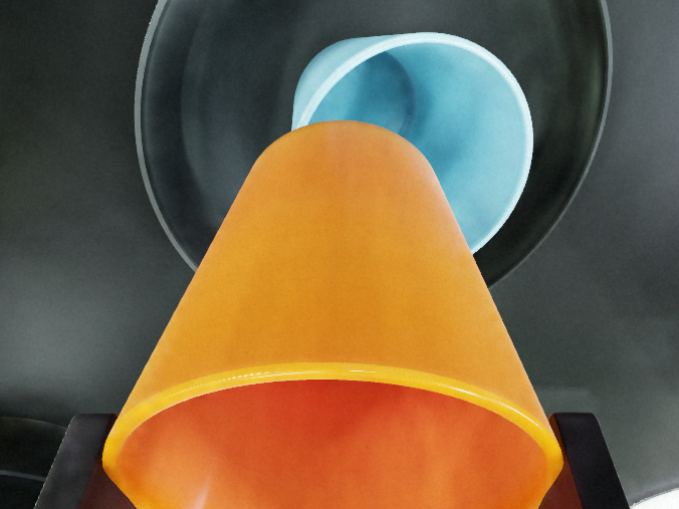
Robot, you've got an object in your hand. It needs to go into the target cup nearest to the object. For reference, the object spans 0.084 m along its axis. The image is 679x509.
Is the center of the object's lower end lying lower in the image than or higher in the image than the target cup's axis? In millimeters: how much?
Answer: Lower, 3 mm

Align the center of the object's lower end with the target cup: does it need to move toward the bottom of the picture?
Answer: No

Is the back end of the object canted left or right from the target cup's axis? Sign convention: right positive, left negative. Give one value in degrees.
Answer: -12

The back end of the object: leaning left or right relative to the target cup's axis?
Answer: Left

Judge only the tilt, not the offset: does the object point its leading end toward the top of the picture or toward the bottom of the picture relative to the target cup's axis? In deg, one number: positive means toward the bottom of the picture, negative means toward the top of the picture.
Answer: -13

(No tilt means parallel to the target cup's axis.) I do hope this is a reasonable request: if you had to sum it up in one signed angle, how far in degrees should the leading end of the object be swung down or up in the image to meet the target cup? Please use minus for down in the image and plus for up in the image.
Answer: -13°
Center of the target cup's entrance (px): x=415, y=173
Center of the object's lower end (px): x=342, y=205
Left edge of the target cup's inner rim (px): x=296, y=183
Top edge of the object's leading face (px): x=341, y=116
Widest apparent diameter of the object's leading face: 194 px
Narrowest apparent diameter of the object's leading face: 155 px
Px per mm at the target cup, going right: 3.1
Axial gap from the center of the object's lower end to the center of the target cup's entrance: 12 mm
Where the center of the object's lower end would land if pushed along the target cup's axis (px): x=335, y=190
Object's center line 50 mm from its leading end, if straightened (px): x=390, y=302
